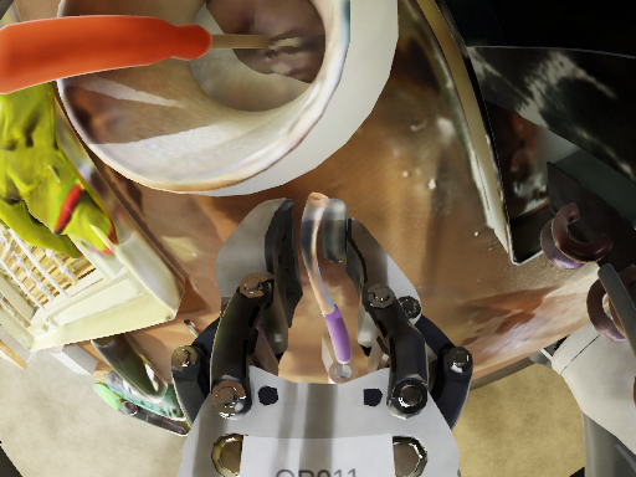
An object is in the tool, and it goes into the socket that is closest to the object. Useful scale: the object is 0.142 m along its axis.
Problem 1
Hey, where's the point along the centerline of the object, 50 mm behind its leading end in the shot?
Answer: [337, 321]
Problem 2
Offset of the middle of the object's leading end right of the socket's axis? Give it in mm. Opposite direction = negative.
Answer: -0.9
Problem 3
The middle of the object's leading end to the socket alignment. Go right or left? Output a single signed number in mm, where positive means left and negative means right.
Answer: -0.9
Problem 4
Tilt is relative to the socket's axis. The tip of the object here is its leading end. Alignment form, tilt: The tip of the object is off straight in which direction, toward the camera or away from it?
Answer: The tip is off straight by 2.6° away from the camera.
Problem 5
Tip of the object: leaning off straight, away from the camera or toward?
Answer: Away
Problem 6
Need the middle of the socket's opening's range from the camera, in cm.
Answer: 24.4 cm
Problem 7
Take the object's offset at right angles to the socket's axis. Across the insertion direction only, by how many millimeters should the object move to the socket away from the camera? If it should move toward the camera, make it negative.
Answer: -2.5 mm
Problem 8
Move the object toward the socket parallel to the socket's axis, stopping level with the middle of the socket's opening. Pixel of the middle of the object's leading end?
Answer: [342, 369]
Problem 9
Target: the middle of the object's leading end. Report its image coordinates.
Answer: [343, 357]
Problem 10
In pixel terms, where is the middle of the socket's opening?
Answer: [343, 371]
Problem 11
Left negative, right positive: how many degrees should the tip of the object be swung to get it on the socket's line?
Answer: -7.9°
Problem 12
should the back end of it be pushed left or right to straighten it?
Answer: right
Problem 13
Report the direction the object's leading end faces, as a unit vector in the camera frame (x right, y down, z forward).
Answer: [0.16, 0.77, 0.61]
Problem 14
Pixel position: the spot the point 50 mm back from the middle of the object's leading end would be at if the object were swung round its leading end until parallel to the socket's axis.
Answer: [348, 319]
